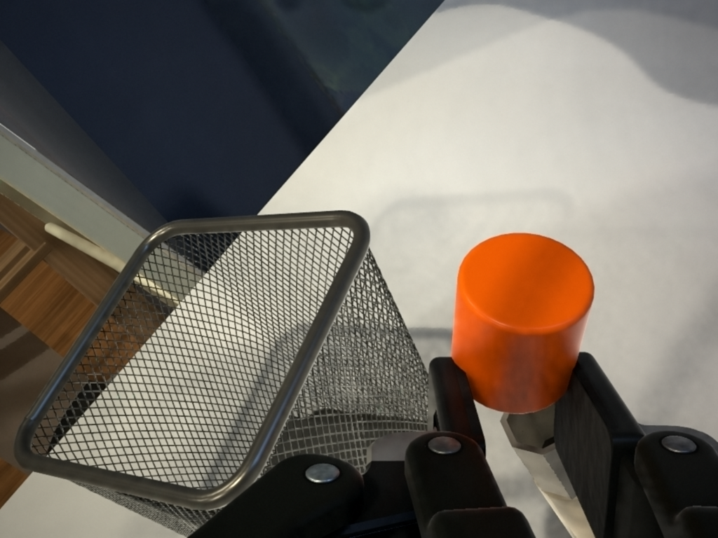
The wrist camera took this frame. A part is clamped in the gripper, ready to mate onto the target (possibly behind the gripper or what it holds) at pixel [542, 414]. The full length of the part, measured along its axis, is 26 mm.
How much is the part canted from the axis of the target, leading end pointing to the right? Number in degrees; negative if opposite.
-23
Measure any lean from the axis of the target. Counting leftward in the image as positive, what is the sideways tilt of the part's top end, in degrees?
-23°
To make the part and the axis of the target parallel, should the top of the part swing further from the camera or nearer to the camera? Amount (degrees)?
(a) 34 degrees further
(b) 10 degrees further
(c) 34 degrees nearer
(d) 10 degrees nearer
b
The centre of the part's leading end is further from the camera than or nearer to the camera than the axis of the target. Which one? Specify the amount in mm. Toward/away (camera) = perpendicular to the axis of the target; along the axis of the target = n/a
0 mm
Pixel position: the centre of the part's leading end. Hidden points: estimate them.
[510, 364]
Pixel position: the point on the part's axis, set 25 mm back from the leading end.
[525, 283]
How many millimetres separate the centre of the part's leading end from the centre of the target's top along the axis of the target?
20 mm
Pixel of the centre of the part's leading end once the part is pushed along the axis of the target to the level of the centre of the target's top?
[542, 415]
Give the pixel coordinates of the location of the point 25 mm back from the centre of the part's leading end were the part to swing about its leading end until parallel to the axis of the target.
[464, 290]
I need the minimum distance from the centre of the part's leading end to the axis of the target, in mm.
0 mm
